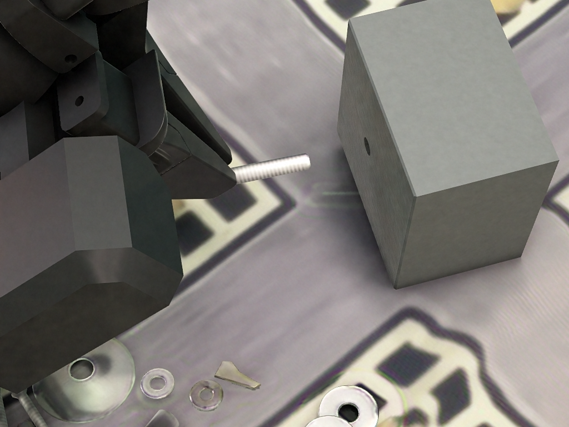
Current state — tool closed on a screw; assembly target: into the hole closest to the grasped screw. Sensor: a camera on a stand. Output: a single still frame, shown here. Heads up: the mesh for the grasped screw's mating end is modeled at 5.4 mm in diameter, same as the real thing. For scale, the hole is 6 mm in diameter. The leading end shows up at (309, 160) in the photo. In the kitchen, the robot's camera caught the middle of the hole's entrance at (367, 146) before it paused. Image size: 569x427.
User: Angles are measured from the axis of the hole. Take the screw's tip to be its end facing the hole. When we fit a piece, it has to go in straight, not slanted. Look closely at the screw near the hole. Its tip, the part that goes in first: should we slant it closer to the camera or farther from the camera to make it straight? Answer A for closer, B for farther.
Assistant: B
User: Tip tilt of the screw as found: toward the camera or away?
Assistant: As found, the tip is tilted 7° toward the camera.
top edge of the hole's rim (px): (364, 136)
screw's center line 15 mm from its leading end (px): (263, 170)
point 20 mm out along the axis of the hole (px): (306, 161)
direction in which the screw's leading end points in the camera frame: [0.98, -0.20, 0.02]
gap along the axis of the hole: 18.5 mm
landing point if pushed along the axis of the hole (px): (364, 146)
